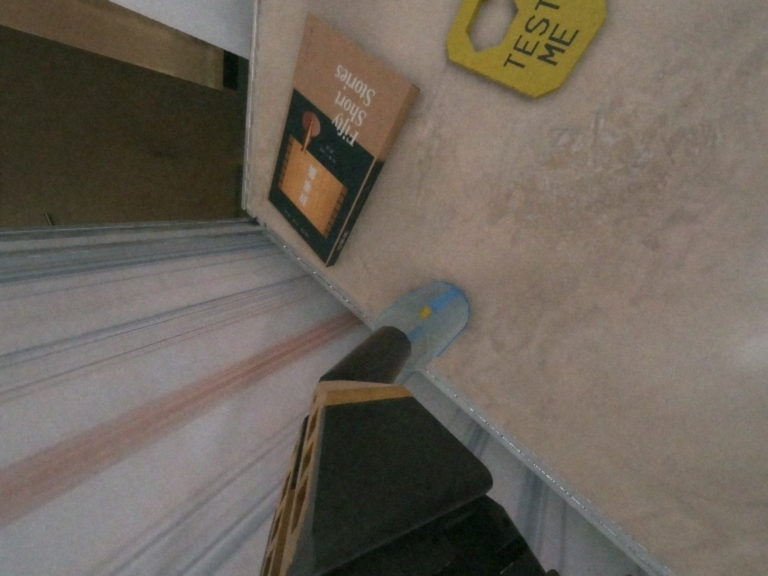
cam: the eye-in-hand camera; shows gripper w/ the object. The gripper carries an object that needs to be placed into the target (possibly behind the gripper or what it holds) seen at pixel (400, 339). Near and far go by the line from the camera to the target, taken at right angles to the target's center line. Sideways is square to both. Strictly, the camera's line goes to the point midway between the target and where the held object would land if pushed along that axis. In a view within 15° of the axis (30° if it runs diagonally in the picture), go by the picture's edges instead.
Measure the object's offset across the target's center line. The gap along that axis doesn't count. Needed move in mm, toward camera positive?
7 mm
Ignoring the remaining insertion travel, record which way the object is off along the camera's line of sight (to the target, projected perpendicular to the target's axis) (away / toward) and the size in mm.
Away, 7 mm
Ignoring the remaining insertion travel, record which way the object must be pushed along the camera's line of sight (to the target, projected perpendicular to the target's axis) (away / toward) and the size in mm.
Toward, 7 mm
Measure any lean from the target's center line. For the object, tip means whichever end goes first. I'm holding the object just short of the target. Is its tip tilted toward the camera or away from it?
Away from the camera.
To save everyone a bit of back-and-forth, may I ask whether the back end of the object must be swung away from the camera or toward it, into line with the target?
Away
